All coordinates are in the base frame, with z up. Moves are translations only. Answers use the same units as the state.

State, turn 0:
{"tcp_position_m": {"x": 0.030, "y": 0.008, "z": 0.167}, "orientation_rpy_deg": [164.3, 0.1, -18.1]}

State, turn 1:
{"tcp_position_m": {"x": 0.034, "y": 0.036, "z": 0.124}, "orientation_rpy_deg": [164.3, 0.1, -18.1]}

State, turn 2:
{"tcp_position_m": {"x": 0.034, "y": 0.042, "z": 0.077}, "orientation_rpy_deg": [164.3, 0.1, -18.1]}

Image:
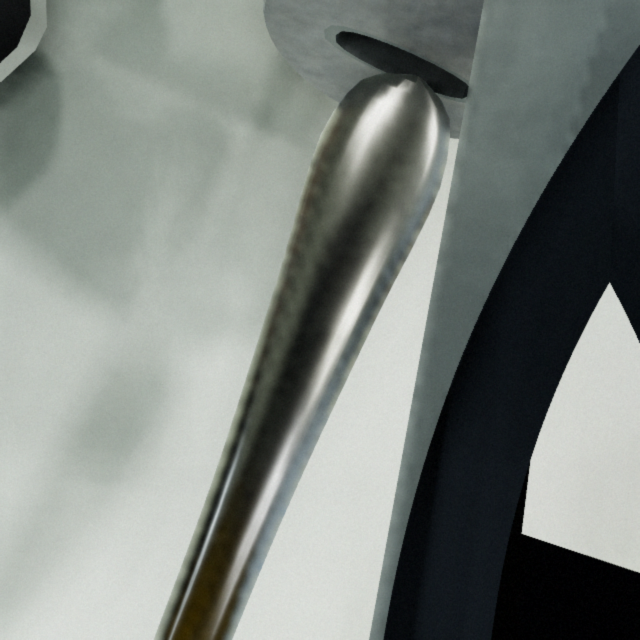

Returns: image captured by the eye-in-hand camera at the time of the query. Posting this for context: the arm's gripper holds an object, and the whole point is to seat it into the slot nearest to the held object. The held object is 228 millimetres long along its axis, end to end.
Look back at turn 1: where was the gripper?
{"x": 0.034, "y": 0.036, "z": 0.124}
